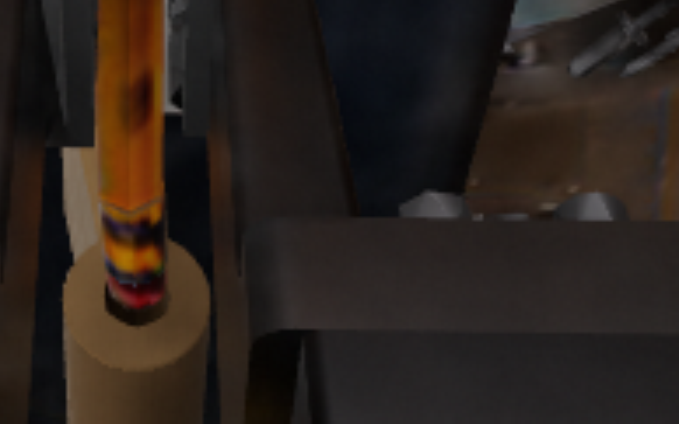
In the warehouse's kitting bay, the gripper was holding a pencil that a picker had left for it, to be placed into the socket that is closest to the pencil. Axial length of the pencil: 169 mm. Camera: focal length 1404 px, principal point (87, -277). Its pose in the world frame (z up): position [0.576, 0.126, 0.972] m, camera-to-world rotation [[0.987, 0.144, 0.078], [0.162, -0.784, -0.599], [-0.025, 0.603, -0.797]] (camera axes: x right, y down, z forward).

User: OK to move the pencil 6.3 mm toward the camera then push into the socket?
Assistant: No. That move goes the wrong way. Shift the pencil 6.3 mm away from the camera. Then slide it straight in.
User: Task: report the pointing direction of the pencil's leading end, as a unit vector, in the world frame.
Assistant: [0.20, -0.98, 0.01]
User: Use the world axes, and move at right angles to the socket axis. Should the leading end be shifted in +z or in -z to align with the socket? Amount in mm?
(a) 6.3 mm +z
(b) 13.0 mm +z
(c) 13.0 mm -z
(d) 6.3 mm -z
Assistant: d
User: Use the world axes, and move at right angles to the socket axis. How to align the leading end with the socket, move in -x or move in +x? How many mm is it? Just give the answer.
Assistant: +x, 0.1 mm
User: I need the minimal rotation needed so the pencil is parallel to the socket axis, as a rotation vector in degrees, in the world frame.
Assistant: [0, 0, -1]
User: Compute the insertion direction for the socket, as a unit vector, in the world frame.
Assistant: [0.18, -0.98, 0.00]
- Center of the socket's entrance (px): (136, 296)
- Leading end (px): (137, 290)
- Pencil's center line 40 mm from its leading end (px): (131, 95)
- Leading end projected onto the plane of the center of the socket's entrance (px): (136, 339)
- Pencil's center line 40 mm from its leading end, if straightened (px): (139, 97)
